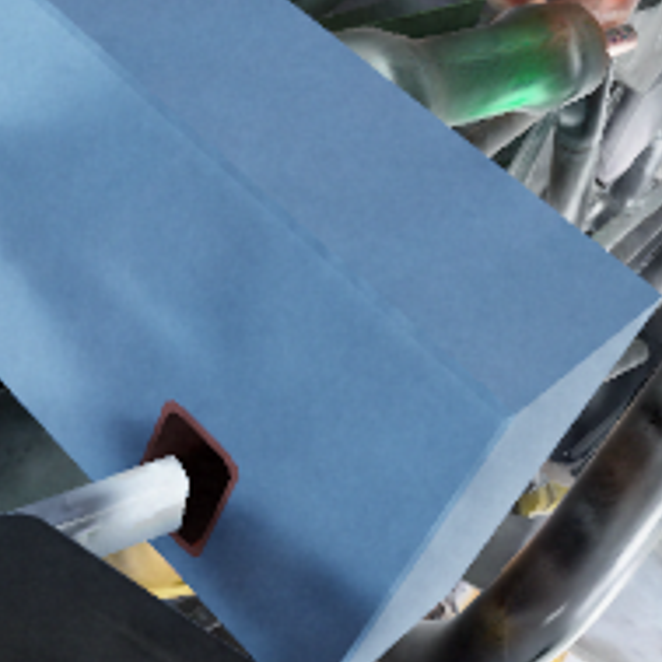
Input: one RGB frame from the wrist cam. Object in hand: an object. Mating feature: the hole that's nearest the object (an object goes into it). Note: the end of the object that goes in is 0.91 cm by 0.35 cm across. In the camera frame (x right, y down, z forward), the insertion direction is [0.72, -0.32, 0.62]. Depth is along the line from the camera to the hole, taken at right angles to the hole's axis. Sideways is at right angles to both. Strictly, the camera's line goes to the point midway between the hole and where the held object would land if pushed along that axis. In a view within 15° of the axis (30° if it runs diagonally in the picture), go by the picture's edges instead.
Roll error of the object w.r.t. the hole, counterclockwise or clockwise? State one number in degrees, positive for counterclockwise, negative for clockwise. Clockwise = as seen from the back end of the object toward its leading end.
2.7
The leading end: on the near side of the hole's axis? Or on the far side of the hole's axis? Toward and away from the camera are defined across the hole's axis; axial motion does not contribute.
near side
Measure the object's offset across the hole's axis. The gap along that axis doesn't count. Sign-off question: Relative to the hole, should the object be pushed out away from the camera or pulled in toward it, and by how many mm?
Out away from the camera, 7.9 mm
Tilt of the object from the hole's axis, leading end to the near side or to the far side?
near side
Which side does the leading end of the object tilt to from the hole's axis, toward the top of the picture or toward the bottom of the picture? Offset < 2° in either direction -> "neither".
down
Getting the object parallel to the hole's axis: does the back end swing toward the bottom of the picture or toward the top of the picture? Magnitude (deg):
down, 13.4°
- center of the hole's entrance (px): [183, 480]
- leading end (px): [176, 492]
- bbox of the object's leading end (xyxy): [164, 451, 188, 532]
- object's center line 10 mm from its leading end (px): [80, 526]
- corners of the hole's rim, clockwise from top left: [171, 404], [234, 470], [194, 552], [136, 489]
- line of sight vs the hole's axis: 56.0°
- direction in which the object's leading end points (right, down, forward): [0.91, -0.24, 0.33]
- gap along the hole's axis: 6.7 mm
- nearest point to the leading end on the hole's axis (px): [136, 511]
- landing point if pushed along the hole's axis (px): [223, 460]
